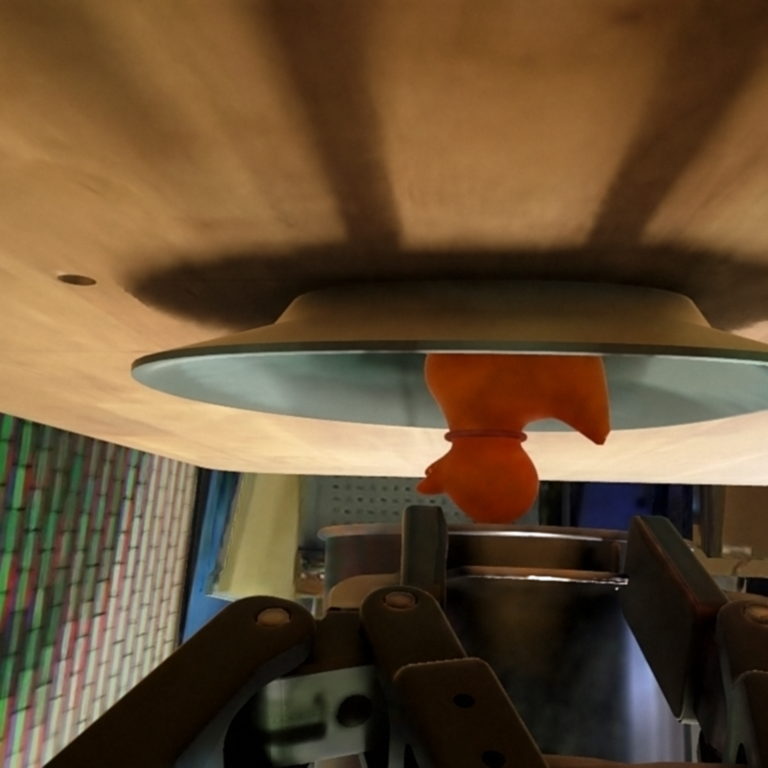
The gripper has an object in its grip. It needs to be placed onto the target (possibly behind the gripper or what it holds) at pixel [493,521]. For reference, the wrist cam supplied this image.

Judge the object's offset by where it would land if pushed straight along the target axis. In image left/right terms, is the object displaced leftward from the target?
No
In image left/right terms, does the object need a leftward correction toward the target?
Yes
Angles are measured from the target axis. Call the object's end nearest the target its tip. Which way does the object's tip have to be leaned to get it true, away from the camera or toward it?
Toward
